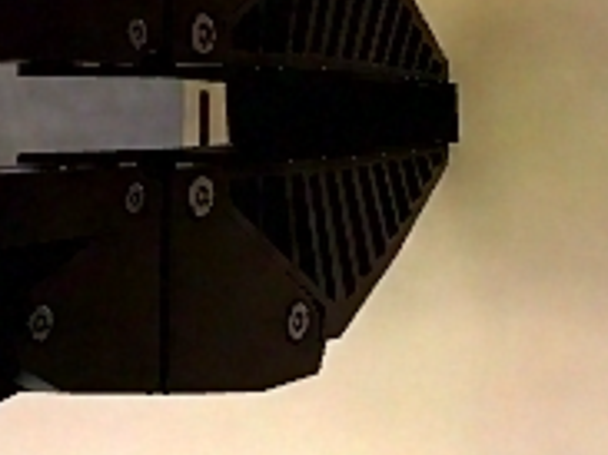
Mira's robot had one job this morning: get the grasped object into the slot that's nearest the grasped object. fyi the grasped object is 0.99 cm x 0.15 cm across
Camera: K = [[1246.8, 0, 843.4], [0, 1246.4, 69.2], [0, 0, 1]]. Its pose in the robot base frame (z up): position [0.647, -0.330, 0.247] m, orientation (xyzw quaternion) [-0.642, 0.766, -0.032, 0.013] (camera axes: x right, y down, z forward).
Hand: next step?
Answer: Twist the grasped object 11° clockwise, as seen from its rear end. Move the grasped object 2.6 mm down in the image and 2.4 mm farther from the camera. Then push it straight in.

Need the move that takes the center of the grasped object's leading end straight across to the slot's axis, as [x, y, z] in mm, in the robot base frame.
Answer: [-2.5, 0.4, -2.5]

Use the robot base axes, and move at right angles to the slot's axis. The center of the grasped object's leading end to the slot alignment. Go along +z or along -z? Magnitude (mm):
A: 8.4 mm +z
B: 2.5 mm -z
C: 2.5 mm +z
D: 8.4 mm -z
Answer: B

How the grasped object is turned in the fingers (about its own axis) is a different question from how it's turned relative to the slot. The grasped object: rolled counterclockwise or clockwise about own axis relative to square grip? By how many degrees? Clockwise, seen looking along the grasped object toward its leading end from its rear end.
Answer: 9° counterclockwise

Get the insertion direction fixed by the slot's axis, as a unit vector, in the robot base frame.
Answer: [0.15, 0.99, 0.00]

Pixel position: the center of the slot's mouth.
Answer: (204,128)

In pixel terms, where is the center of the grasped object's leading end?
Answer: (227,112)

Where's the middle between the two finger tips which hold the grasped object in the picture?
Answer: (365,113)

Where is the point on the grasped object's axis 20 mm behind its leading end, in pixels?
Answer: (348,112)

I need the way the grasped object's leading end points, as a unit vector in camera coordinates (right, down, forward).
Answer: [-1.00, 0.00, -0.01]

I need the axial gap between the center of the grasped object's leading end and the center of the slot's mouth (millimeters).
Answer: 5.0

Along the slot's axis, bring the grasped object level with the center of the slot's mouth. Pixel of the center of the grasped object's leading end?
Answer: (196,113)

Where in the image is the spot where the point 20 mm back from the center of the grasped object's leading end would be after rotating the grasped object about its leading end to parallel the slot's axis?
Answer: (349,110)
